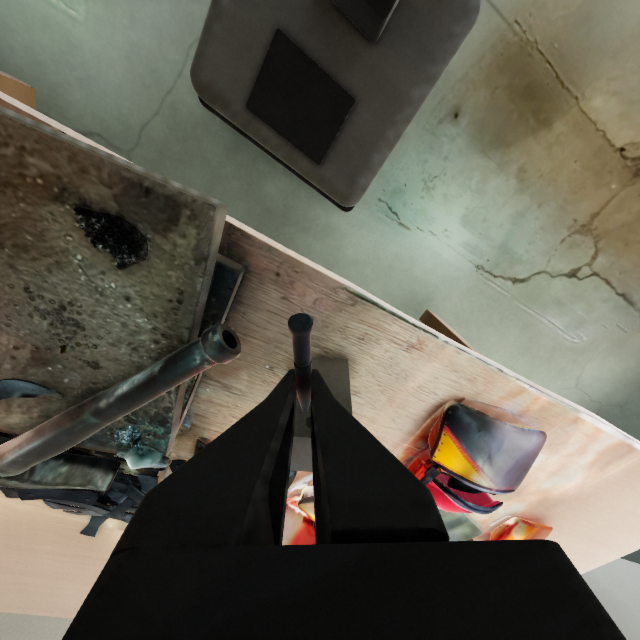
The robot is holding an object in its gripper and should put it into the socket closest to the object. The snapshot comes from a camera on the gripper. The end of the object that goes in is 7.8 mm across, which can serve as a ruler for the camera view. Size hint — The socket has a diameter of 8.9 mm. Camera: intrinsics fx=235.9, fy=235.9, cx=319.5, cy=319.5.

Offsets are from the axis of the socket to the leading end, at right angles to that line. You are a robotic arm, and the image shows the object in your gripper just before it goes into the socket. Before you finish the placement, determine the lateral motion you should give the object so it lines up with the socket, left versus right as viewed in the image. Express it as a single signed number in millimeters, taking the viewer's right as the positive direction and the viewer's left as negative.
+4.3 mm
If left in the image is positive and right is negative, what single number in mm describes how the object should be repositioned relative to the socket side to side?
-4.3 mm
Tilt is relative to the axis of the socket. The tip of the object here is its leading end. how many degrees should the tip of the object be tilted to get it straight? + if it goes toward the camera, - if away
+19.9°
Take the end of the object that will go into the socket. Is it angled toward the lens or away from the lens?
Away from the lens
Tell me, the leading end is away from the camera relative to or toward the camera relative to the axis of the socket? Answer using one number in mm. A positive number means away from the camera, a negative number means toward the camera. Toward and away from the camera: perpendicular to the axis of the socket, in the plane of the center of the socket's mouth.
-0.2
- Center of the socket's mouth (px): (312, 421)
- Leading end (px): (305, 410)
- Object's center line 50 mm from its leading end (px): (302, 364)
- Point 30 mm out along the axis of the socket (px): (313, 384)
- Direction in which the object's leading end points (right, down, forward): [-0.02, 0.69, 0.72]
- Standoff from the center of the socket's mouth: 9.6 mm
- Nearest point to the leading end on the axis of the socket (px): (312, 410)
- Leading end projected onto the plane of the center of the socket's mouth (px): (305, 422)
